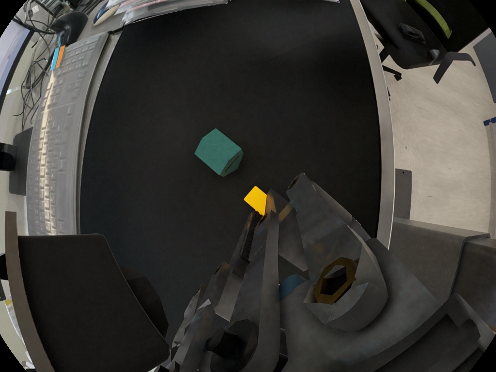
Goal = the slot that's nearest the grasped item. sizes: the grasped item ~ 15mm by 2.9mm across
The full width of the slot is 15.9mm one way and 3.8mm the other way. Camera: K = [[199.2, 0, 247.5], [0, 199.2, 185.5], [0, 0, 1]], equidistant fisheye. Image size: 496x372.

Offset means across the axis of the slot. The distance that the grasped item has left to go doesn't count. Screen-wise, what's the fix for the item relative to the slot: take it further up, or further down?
Take it further up on the screen.

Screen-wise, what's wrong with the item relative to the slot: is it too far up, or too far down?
It's too far down on the screen.

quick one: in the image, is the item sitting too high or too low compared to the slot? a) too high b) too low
b
